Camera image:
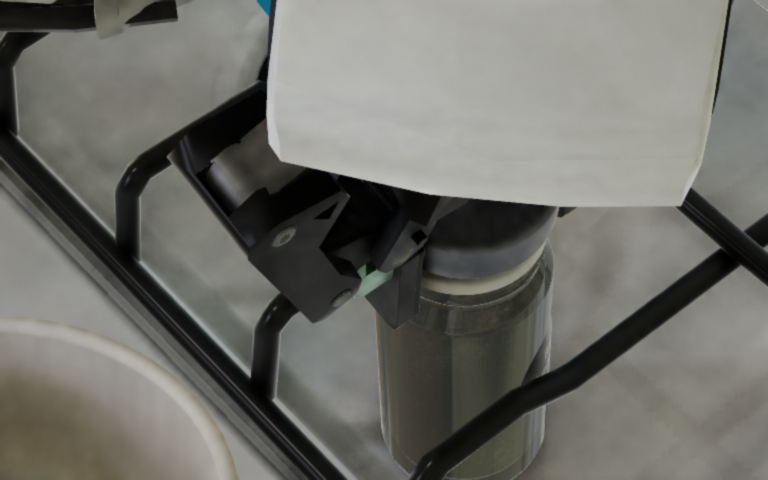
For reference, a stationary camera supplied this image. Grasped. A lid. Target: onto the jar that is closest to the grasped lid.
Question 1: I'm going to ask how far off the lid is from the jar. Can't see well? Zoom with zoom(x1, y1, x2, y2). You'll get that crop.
zoom(240, 0, 600, 360)
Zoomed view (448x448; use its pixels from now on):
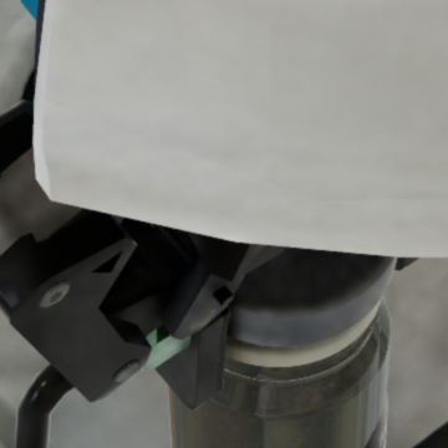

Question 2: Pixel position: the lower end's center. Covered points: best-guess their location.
[278, 241]

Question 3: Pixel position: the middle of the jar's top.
[277, 263]

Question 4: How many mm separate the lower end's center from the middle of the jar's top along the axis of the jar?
6.3 mm

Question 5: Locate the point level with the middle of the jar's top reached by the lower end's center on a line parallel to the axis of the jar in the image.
[278, 261]

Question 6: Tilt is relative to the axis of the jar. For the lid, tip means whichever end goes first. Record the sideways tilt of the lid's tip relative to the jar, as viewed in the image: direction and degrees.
Left, 4°

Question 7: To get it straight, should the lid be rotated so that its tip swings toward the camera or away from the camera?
Toward the camera

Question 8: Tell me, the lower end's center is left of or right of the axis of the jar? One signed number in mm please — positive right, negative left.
0.2
